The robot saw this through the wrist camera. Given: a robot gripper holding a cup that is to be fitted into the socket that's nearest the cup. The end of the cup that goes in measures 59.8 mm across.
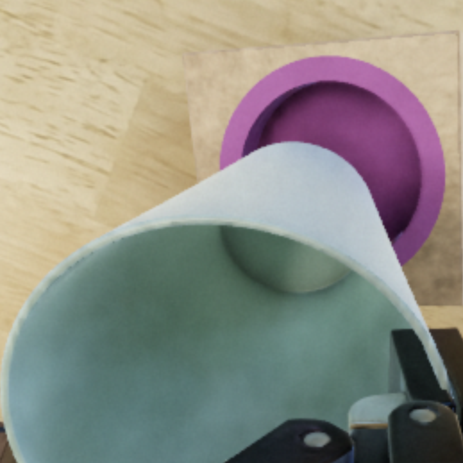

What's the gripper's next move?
Swing the cup's back end 9° to the left and 7° toward the top of the picture, pivoting on its leading end. Move the cup 10.2 mm to the right and 14.3 mm toward the top of the picture. Then slide it straight in.
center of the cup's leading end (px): (295, 220)
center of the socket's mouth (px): (328, 177)
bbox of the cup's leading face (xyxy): [216, 140, 375, 293]
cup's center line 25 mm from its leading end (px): (287, 246)
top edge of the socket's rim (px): (328, 80)
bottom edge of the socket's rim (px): (328, 267)
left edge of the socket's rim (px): (240, 174)
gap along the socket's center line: 6.7 mm
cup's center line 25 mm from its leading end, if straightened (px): (274, 236)
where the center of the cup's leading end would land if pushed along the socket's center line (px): (300, 217)
